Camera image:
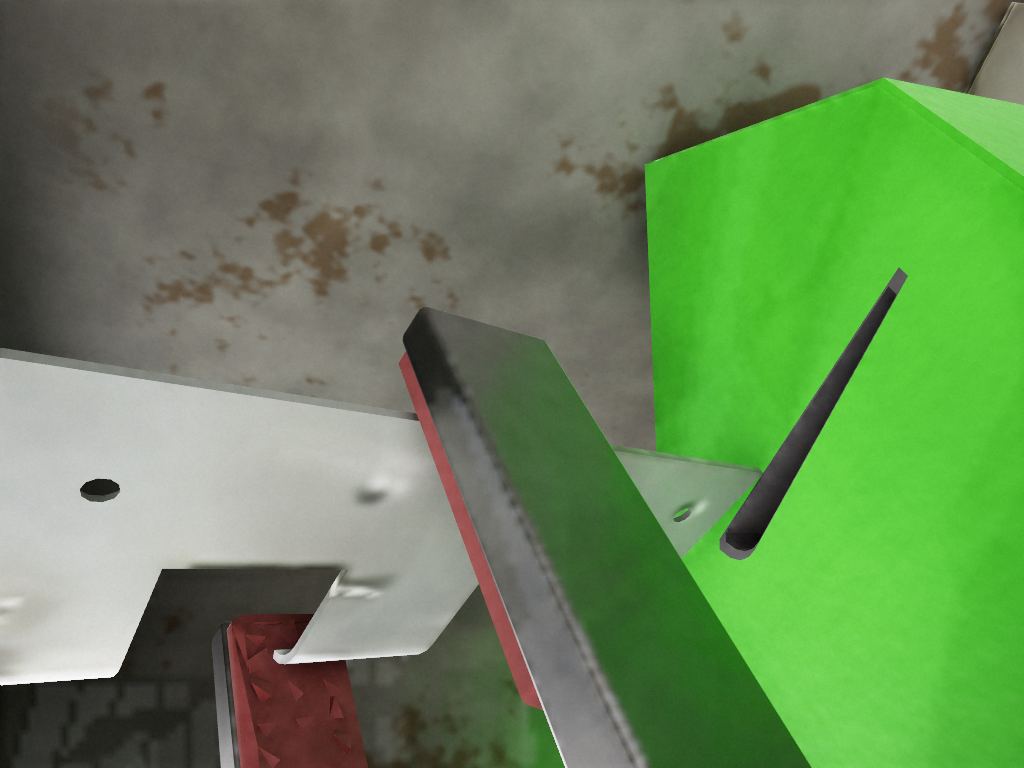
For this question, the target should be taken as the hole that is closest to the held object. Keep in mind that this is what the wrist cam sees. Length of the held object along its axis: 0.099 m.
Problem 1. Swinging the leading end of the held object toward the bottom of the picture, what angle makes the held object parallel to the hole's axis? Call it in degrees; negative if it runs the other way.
-2
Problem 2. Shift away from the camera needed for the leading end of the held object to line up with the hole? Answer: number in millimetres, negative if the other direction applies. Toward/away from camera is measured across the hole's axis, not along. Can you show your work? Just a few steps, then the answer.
Leading end at [664, 569], hole at [802, 448]
Gap along the axis ≈ 11.4 mm
Pushed straight in, it lands at [723, 571]
Its miss has a component of 81.6 px further from the camera
Scale that way ≈ 3.4 px/mm
Offset = 81.6 / 3.4 = 24.0 mm
Final answer: -24.0
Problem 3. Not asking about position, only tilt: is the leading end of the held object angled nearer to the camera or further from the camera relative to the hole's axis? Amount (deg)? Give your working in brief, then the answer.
If it were straight, the held object would be seen about 65° from end-on
It's seen about 40° from end-on
Its rear end leans 65 - 40 = 25° nearer to the camera, so its leading end points further from the camera
Final answer: 25 deg further
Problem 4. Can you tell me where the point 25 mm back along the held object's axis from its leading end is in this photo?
[557, 568]
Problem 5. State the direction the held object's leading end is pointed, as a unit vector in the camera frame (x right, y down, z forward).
[0.79, 0.16, 0.59]
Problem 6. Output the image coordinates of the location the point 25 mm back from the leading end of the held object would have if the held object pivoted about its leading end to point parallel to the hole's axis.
[526, 567]
